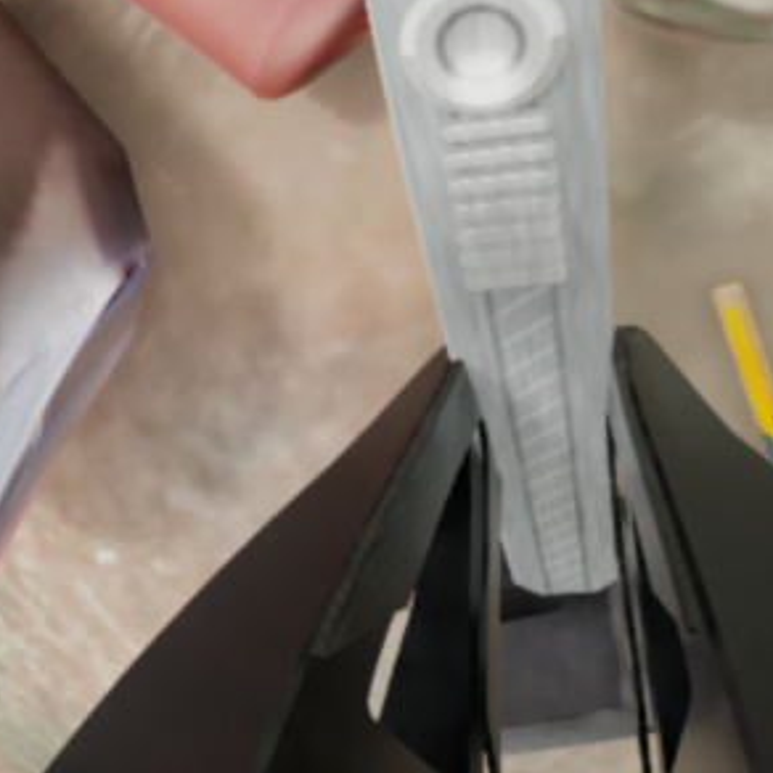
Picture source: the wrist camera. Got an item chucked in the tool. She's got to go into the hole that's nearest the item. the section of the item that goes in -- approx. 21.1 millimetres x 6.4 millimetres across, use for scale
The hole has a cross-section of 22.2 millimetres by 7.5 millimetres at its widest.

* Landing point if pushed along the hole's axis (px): (573, 587)
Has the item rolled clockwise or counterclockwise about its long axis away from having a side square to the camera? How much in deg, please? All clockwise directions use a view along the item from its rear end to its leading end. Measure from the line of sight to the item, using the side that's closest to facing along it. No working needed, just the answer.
6° clockwise
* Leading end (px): (569, 582)
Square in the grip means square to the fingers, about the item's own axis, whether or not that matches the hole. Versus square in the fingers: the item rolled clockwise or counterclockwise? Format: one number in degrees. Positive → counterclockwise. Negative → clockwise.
-1
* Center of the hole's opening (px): (513, 603)
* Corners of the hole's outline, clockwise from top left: (465, 597), (560, 576), (564, 609), (466, 630)
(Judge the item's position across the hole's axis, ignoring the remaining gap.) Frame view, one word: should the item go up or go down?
down
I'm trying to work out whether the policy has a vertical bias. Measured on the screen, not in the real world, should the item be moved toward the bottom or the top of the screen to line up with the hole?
Bottom
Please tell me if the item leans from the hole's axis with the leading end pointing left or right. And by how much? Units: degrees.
13° left
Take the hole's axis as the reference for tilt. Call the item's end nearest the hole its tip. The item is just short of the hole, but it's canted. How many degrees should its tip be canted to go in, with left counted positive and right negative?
-13°
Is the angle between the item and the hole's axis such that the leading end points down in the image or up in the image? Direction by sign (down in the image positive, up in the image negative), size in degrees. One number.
11
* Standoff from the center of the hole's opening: 3.3 mm
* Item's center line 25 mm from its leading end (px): (557, 505)
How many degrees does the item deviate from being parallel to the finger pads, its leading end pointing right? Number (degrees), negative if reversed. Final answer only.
0
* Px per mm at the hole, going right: 4.4
